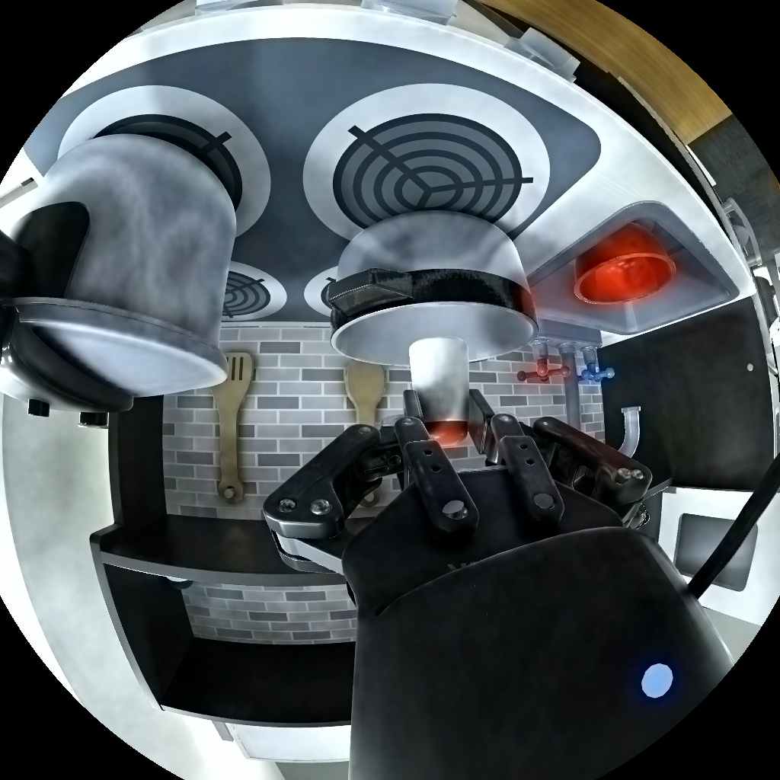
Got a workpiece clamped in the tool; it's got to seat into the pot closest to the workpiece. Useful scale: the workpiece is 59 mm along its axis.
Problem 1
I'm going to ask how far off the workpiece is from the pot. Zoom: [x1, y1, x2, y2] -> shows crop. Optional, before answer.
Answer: [250, 240, 630, 620]
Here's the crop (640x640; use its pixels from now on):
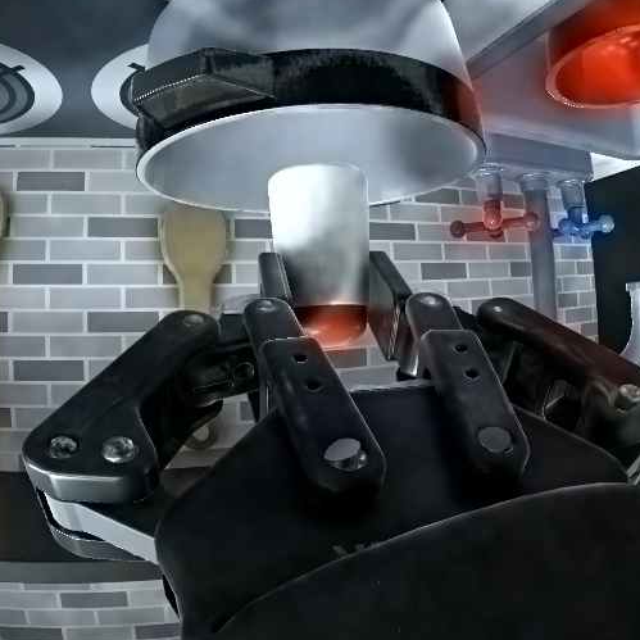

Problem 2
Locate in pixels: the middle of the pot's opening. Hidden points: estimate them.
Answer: [311, 176]

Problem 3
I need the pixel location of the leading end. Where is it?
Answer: [317, 177]

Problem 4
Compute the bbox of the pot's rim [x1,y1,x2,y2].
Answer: [145, 110, 477, 211]

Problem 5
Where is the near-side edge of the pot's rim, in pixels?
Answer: [305, 111]

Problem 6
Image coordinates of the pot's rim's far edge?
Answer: [314, 210]

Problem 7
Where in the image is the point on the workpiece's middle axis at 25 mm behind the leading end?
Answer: [321, 248]

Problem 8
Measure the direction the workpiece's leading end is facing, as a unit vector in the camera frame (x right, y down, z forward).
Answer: [-0.02, -0.98, 0.21]

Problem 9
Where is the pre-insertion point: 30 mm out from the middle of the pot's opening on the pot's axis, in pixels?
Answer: [316, 259]

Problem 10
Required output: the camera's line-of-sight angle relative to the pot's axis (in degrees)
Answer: 74.0

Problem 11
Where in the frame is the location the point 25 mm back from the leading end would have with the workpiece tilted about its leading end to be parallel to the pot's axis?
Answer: [321, 249]

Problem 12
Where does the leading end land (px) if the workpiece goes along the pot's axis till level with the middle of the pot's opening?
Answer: [317, 171]

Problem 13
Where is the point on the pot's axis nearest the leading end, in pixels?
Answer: [312, 182]

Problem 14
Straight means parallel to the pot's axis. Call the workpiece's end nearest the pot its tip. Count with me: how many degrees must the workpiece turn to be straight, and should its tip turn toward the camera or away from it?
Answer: 4.1 degrees, toward the camera.

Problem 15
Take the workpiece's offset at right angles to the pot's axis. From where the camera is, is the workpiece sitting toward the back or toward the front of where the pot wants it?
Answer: front

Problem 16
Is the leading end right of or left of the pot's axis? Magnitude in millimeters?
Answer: 2 mm right

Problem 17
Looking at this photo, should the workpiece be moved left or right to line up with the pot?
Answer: It should be moved left.
